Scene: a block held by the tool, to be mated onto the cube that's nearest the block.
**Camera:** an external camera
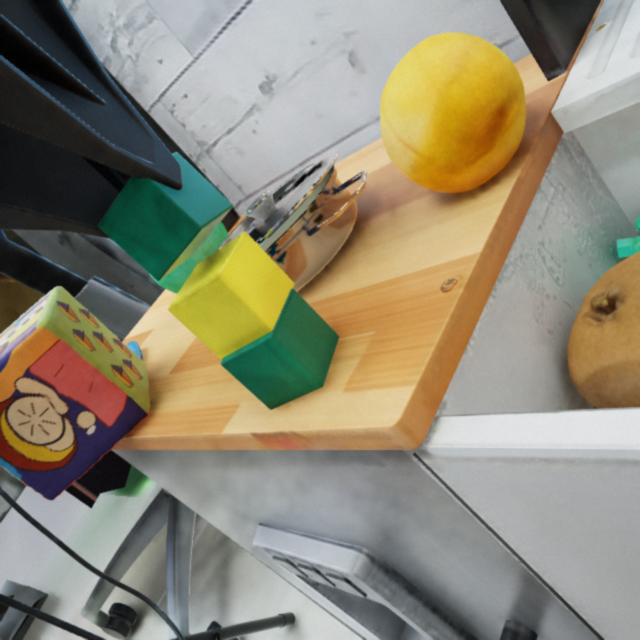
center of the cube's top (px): (205, 269)
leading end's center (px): (197, 243)
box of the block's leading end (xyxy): [157, 205, 234, 282]
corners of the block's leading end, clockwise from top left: (201, 229), (234, 205), (193, 254), (157, 282)
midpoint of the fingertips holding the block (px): (159, 206)
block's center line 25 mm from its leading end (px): (145, 195)
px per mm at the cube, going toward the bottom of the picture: 2.7
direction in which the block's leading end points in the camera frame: [0.72, 0.68, 0.12]
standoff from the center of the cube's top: 9 mm
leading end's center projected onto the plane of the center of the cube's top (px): (214, 259)
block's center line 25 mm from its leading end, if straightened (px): (146, 192)

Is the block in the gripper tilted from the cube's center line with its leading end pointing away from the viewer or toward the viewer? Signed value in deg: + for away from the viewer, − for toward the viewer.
-15

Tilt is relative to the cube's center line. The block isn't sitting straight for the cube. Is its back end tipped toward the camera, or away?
Away

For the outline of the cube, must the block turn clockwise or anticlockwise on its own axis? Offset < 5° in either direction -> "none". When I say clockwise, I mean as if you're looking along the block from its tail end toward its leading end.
clockwise
